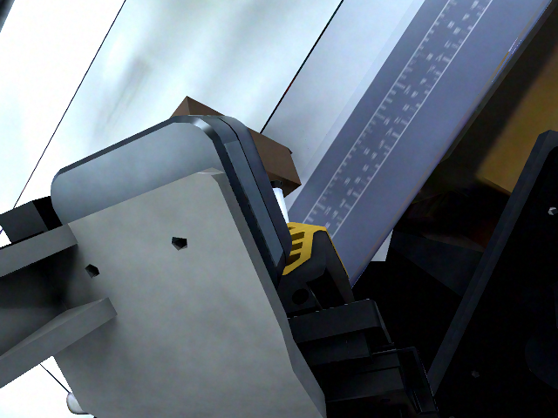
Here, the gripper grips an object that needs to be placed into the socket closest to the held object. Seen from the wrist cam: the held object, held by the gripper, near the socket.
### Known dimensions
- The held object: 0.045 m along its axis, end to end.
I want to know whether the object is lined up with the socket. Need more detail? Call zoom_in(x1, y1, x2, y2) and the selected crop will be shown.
zoom_in(220, 120, 320, 220)
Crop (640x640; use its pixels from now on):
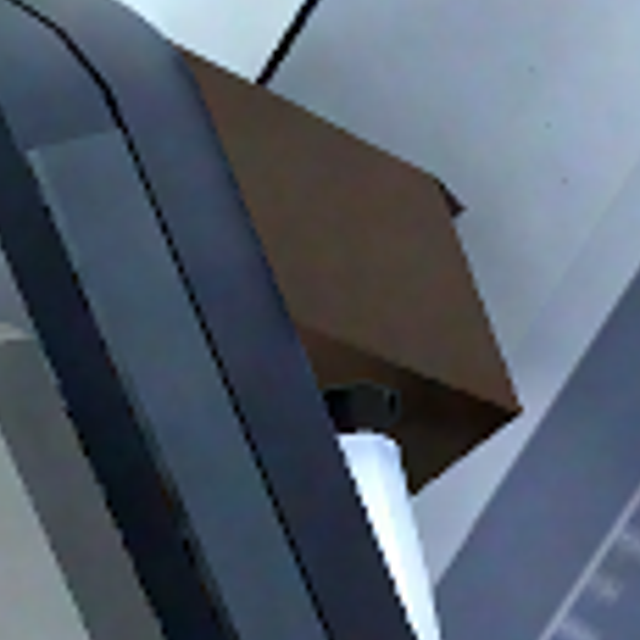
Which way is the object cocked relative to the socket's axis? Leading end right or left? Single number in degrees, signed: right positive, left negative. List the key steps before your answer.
Leading end at (354, 456)
10 mm back along its center line: (370, 546)
If it were straight, that would be at (382, 544)
The difference has a component of 11.9 px left
At about 10.85 px/mm, that's 11.9 / 10.85 = 1.1 mm
Its back end leans asin(1.1 / 10) = 6° that way, so its leading end points right
Answer: 6
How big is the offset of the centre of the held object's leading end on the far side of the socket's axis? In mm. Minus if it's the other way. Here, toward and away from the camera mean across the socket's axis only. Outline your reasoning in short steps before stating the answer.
Leading end at (354, 456), socket at (341, 418)
Gap along the axis ≈ 7.4 mm
Pushed straight in, it lands at (335, 394)
Its miss has a component of 25.4 px closer to the camera
Scale that way ≈ 5.72 px/mm
Offset = 25.4 / 5.72 = 4.4 mm
Answer: -4.4
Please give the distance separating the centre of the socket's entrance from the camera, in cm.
19.6 cm
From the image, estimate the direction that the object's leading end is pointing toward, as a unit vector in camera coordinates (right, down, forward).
[-0.15, -0.86, 0.49]
